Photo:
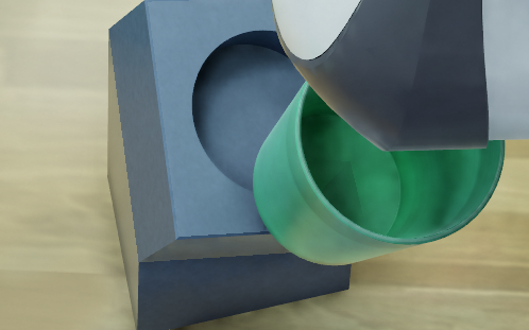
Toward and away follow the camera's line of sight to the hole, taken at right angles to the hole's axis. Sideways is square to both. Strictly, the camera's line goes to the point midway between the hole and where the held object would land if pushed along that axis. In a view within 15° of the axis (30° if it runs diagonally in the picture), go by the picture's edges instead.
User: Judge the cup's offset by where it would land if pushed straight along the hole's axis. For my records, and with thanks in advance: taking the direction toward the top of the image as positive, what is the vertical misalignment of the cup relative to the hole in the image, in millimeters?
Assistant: -33.5 mm

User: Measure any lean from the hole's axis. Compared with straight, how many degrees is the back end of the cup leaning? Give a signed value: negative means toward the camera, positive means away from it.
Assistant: -6°

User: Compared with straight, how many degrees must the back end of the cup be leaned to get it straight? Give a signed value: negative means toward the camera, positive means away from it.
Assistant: +6°

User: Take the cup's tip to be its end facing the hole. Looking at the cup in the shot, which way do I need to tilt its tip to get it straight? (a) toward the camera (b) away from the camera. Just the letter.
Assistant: a
